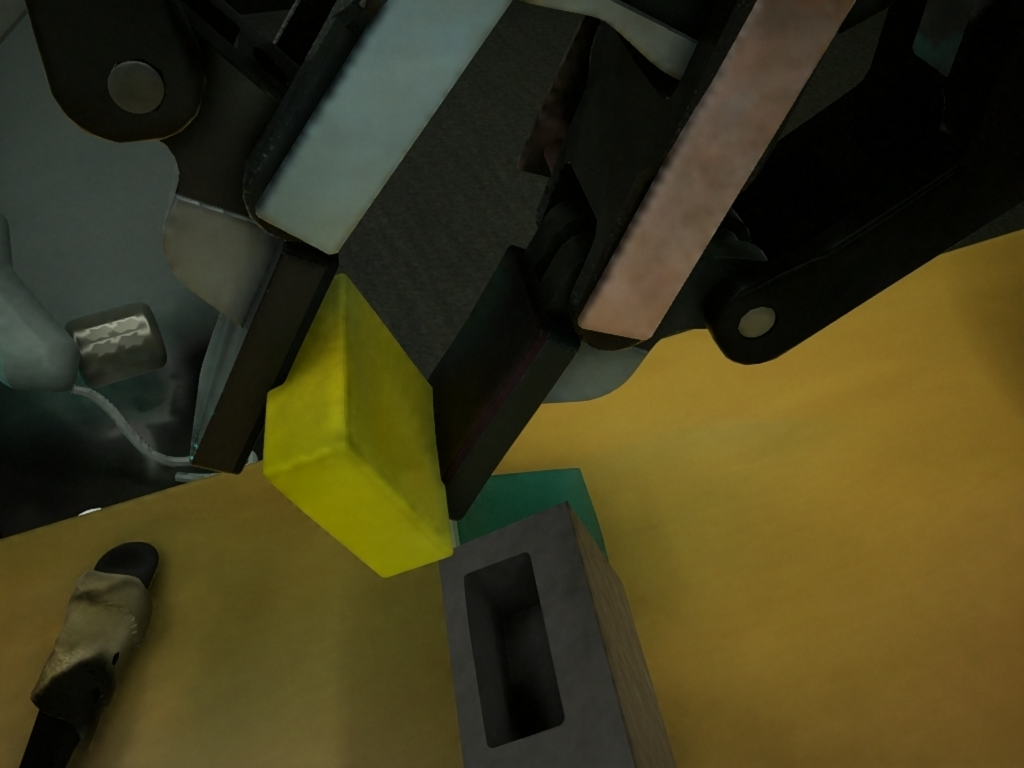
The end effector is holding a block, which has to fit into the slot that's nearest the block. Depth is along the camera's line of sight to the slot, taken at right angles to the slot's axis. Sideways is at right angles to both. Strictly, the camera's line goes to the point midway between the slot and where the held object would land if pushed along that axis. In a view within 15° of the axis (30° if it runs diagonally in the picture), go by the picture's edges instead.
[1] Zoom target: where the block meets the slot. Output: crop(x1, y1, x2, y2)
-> crop(90, 188, 670, 768)
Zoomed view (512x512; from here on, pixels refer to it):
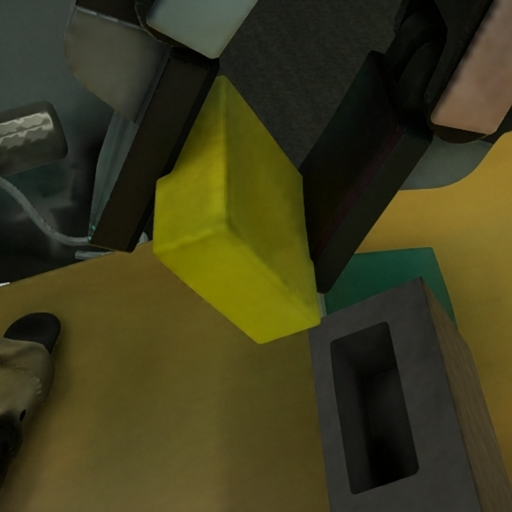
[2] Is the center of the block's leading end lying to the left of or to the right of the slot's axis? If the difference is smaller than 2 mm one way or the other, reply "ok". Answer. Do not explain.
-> Right
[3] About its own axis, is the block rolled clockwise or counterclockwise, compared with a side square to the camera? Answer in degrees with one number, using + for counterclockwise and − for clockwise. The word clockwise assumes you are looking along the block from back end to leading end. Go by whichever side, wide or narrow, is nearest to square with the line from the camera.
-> -28
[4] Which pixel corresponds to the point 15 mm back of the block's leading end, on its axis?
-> x=239, y=209
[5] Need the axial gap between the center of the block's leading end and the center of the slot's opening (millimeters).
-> 39.9
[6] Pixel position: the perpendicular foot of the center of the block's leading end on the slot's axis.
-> x=270, y=293
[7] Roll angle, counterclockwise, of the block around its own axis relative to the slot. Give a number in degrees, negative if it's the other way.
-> -2
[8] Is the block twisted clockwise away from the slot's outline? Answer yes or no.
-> Yes
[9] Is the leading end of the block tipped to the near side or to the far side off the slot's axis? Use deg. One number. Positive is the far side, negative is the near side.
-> +2
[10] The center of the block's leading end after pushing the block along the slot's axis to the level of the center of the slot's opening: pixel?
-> x=380, y=371
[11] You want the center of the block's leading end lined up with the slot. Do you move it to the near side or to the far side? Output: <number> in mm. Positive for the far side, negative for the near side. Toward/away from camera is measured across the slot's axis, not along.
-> -3.7
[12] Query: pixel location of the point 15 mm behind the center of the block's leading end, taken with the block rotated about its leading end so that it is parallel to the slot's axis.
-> x=239, y=206
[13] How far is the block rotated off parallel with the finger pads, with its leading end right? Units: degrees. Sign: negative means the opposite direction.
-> +53
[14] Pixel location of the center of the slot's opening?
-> x=370, y=401
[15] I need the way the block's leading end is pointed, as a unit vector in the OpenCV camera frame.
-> [0.40, 0.60, 0.69]
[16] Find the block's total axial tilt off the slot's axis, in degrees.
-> 2
